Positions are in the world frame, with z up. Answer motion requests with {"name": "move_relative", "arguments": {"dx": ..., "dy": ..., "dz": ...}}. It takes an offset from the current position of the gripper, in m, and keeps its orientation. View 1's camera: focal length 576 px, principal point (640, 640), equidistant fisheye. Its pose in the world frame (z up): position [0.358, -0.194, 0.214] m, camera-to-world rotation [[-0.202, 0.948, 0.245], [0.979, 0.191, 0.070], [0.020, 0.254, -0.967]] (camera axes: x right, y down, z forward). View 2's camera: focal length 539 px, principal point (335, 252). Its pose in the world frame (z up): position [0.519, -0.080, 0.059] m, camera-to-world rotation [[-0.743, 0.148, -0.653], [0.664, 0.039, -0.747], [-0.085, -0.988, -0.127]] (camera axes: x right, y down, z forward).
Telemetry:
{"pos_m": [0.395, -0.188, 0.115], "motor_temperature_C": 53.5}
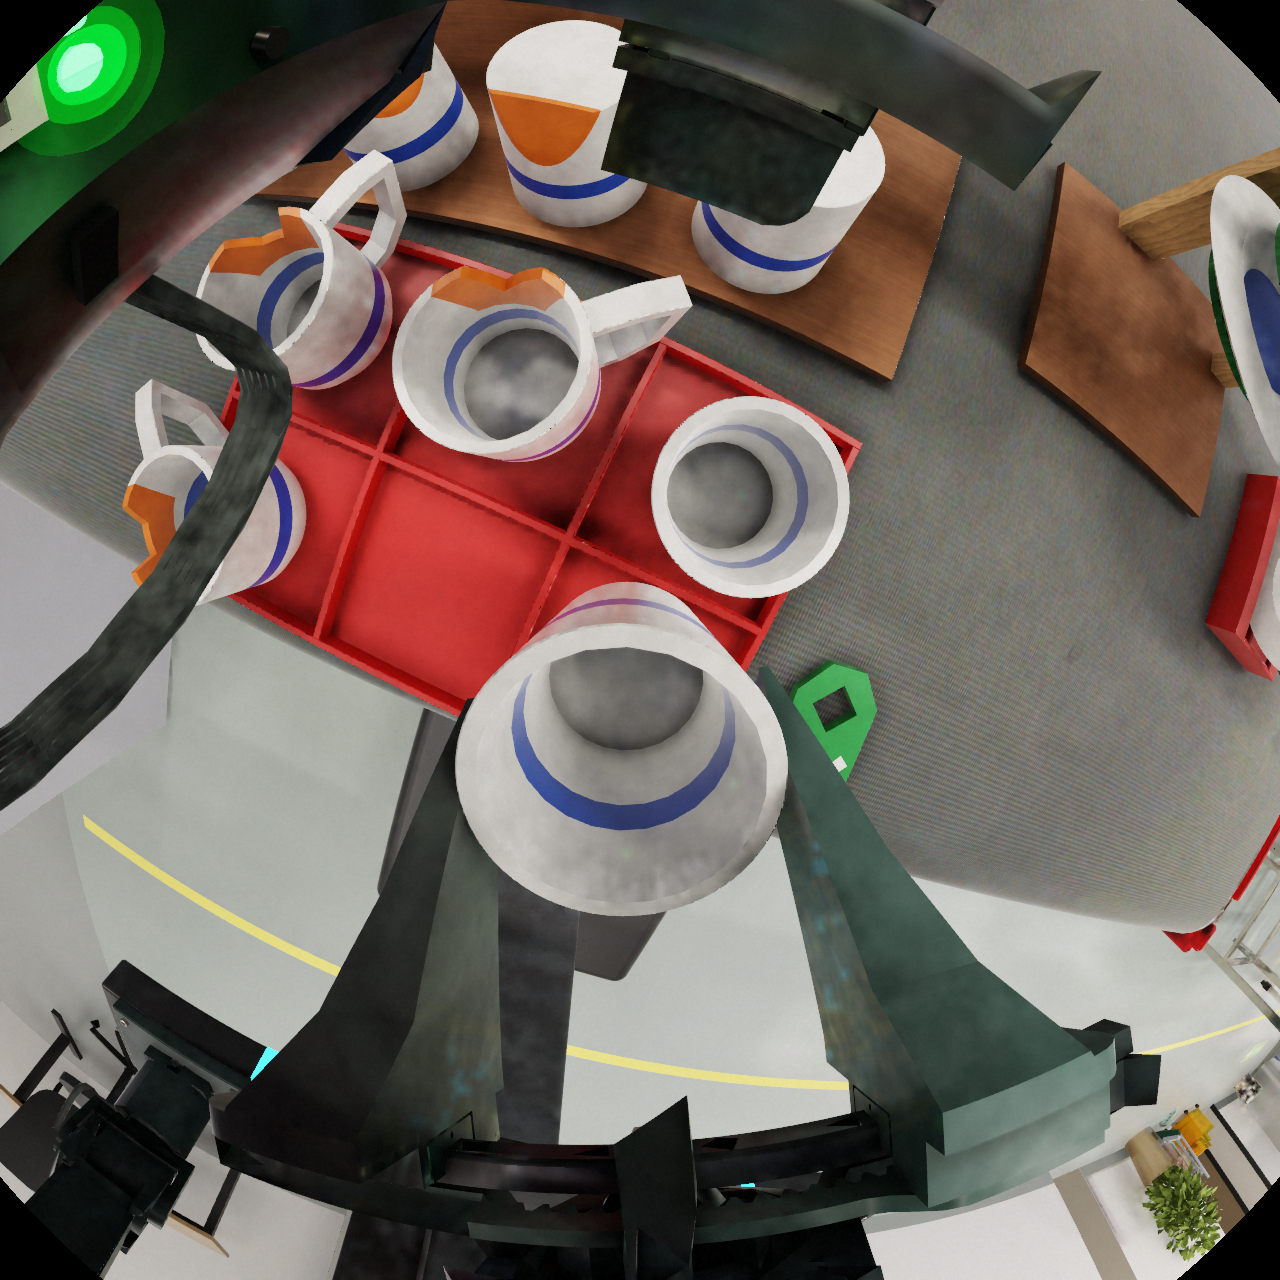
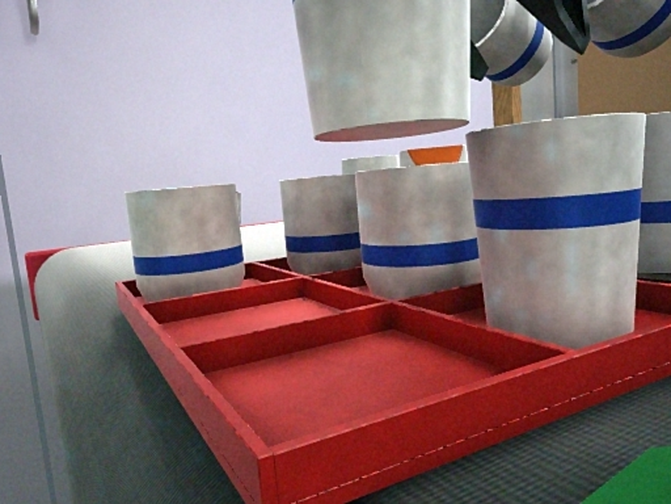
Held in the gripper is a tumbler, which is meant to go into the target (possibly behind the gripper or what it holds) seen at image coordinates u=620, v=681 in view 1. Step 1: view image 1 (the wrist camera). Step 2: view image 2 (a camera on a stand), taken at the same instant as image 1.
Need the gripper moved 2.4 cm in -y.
{"name": "move_relative", "arguments": {"dx": 0.000, "dy": -0.024, "dz": 0.000}}
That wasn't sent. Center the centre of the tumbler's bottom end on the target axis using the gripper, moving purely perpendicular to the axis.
{"name": "move_relative", "arguments": {"dx": 0.024, "dy": 0.002, "dz": 0.000}}
